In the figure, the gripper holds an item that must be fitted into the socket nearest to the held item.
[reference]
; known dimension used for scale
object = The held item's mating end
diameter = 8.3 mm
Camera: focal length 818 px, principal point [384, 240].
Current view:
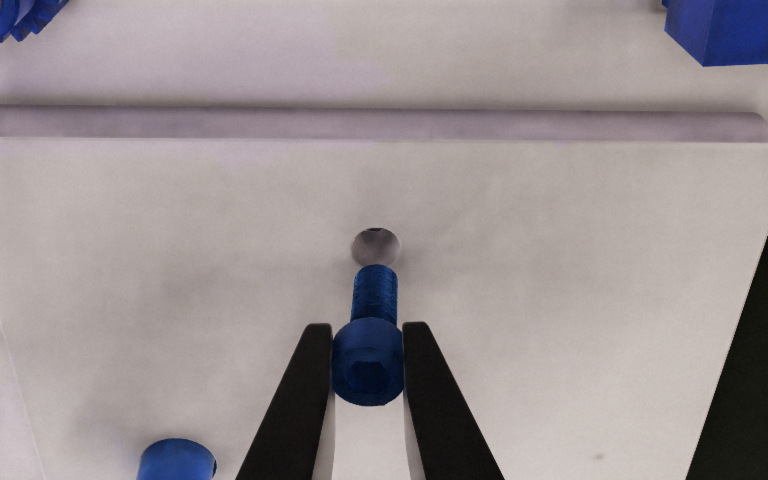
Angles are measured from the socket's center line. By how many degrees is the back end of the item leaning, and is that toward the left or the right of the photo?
5°, toward the left.
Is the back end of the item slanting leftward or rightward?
It slants leftward.
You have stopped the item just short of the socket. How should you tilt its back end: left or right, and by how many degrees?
Right, 5°
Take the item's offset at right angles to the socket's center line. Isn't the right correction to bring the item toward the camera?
Yes
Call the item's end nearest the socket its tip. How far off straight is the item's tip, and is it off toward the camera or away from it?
2°, away from the camera
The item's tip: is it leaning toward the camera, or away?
away
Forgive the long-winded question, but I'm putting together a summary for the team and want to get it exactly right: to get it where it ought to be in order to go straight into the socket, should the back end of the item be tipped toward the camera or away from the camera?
Away
